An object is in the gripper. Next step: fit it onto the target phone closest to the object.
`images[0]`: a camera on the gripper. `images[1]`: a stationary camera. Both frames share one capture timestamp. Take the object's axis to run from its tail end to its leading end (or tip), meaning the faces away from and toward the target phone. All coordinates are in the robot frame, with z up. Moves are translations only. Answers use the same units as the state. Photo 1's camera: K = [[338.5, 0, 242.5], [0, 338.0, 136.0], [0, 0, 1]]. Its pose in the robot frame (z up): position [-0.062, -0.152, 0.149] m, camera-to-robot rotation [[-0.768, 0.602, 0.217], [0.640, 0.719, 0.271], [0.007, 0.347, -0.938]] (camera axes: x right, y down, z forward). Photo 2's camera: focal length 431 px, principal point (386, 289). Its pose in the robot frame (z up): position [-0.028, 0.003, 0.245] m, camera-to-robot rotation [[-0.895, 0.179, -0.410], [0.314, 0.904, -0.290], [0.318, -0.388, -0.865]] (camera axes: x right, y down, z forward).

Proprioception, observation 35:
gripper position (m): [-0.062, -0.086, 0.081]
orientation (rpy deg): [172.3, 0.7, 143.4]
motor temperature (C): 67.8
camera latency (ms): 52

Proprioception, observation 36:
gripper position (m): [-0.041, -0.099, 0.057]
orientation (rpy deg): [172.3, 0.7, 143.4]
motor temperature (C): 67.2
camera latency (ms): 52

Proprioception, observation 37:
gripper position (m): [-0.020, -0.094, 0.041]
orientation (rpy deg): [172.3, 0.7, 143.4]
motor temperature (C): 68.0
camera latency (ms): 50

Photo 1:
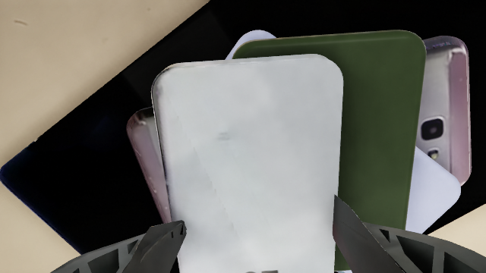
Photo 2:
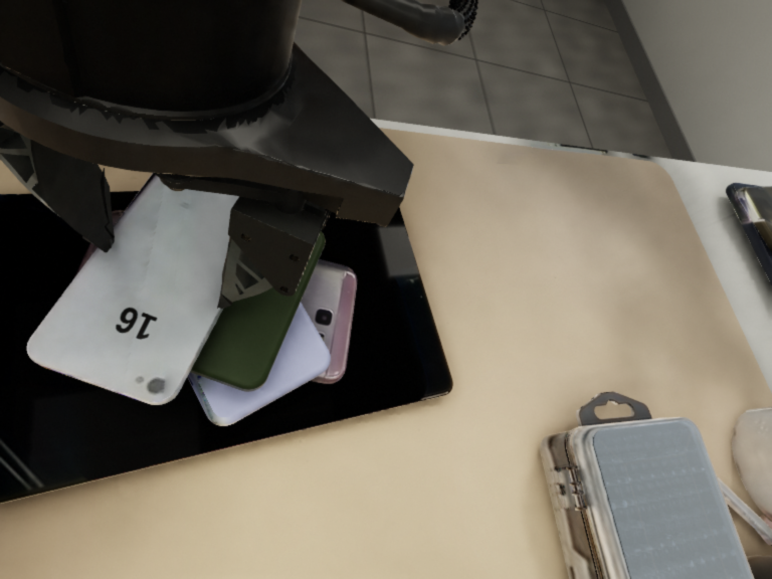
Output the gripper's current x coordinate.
-0.020 m

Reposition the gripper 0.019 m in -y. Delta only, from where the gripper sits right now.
[0.000, -0.019, 0.000]
